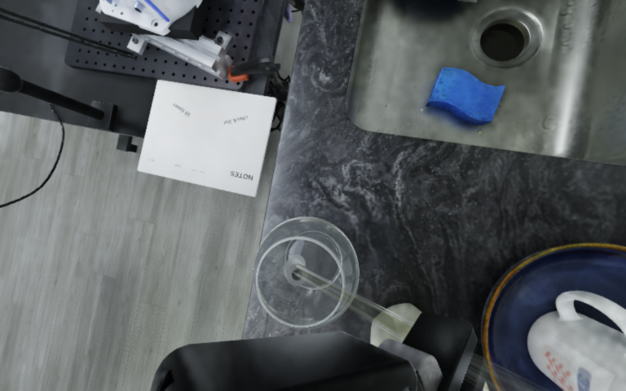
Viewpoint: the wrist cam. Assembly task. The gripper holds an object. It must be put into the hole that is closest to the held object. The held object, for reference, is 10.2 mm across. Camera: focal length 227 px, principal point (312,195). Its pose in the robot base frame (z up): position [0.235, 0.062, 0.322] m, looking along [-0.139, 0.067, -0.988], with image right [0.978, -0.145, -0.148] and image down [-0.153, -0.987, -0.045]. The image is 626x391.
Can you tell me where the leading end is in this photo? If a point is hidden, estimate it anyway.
(296,269)
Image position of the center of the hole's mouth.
(297,274)
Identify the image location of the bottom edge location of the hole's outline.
(297,280)
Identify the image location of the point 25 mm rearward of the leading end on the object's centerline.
(305,274)
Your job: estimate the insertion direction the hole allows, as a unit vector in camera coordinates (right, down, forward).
[-0.20, 0.13, 0.97]
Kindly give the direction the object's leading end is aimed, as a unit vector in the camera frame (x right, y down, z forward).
[-0.43, 0.09, 0.90]
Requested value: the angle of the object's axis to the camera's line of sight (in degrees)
25
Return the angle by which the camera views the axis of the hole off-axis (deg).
14
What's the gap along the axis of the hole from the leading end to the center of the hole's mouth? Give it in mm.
Unclear when looking along the axis: about 2 to 30 mm. A look from the side would help.
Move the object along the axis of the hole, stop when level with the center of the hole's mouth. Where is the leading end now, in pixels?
(295,268)
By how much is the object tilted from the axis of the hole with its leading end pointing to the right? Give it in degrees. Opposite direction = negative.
-14
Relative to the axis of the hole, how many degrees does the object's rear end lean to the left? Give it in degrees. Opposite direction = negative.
-14
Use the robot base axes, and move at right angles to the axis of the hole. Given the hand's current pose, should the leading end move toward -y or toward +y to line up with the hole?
-y
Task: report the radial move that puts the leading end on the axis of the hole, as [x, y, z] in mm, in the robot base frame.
[0.9, -7.4, -0.1]
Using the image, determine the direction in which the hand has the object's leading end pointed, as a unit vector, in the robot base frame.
[-0.56, 0.04, -0.83]
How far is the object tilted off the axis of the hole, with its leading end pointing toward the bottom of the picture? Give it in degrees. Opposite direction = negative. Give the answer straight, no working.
-2
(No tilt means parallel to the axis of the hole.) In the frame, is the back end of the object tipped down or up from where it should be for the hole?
down
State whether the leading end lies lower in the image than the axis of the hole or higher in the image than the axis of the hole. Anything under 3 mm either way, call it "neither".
Higher
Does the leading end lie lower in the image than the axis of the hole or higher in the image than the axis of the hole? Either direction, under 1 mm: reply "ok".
Higher
